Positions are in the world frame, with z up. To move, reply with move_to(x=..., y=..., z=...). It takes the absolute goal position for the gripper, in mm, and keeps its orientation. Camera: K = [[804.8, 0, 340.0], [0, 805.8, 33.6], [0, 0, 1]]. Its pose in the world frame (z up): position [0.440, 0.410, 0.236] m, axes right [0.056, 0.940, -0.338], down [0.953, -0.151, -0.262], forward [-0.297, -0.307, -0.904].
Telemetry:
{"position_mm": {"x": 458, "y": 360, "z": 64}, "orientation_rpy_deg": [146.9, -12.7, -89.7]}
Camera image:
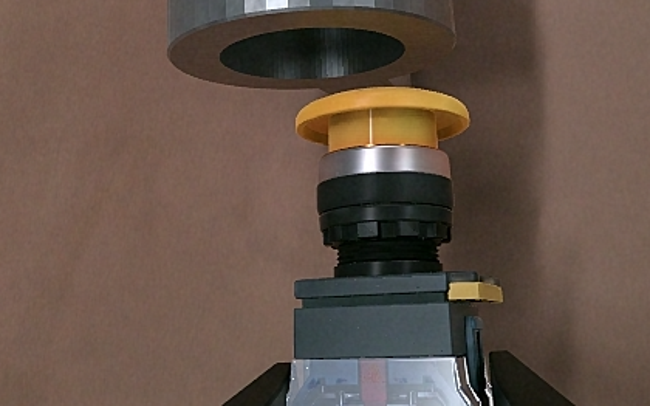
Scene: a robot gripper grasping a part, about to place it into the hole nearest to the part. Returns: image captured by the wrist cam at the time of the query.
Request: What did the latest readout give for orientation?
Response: [146.9, -12.7, -89.7]
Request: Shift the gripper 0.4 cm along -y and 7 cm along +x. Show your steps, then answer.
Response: Now at {"x": 458, "y": 360, "z": 64}
Move by {"x": 70, "y": -4, "z": 0}
x: 458 + 70 = 528
y: 360 - 4 = 356
z: 64 + 0 = 64
Answer: move_to(x=528, y=356, z=64)
